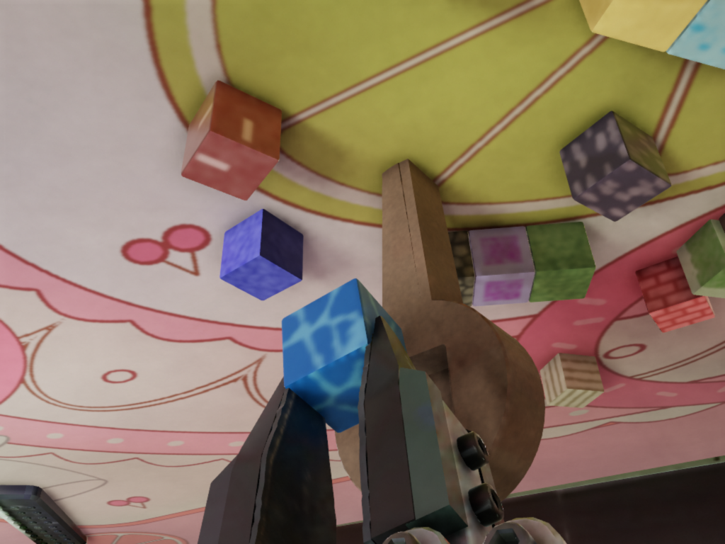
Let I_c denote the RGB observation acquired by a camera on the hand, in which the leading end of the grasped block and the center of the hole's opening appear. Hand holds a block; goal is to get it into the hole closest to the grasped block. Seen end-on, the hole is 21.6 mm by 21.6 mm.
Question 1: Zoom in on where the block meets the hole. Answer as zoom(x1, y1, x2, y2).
zoom(260, 250, 500, 490)
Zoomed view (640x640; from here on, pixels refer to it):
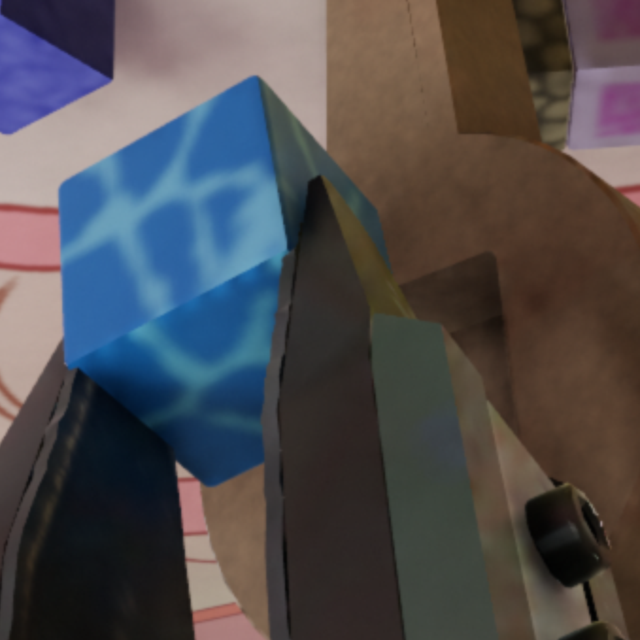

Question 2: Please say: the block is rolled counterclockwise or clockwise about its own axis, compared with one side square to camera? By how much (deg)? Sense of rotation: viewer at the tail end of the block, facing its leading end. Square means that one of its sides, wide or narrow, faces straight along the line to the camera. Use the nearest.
26.3 deg clockwise

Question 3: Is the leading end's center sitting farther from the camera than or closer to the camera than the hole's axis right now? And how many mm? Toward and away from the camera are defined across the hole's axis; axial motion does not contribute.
2.9 mm closer

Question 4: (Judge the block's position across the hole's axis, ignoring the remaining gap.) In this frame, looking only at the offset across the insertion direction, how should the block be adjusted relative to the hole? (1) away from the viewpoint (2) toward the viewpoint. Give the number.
1

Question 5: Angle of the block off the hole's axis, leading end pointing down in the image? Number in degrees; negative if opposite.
13.1

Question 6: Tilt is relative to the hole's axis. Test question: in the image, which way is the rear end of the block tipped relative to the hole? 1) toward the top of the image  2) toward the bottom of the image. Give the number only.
1

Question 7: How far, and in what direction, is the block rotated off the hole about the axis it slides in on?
13.3 degrees counterclockwise

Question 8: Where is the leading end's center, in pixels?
(297, 346)

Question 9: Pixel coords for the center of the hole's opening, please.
(408, 390)

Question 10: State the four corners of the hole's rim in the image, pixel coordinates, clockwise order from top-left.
(311, 319), (494, 248), (522, 473), (322, 534)

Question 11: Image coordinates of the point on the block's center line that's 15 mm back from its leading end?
(198, 248)

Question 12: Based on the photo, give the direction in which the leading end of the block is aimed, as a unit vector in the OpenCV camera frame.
[0.53, 0.61, 0.59]

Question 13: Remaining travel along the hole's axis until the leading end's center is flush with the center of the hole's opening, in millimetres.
18.6 mm

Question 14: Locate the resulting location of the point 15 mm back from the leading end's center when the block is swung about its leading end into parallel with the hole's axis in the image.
(176, 286)
